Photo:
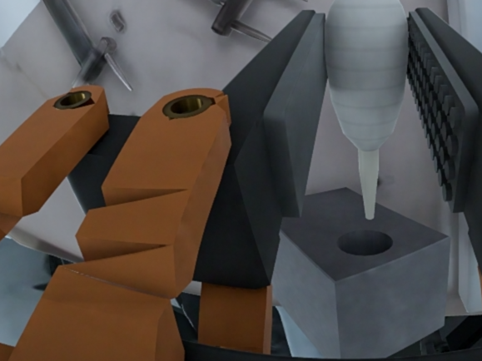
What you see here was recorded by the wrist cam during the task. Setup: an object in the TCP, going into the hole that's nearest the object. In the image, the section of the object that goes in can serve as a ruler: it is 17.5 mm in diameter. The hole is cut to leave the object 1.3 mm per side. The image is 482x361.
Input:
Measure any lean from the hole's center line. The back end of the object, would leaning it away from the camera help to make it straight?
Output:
Yes
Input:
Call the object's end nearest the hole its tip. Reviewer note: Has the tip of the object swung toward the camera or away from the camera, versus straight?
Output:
The tip has swung 12° away from the camera.
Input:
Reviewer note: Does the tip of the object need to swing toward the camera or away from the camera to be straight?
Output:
The tip needs to swing 12° toward the camera.
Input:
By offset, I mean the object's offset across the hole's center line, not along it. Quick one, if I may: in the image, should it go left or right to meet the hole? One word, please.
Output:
left
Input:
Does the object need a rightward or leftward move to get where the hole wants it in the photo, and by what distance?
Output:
Leftward, 1.9 mm
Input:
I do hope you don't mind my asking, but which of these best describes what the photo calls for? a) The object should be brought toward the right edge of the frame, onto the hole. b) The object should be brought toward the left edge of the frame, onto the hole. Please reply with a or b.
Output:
b
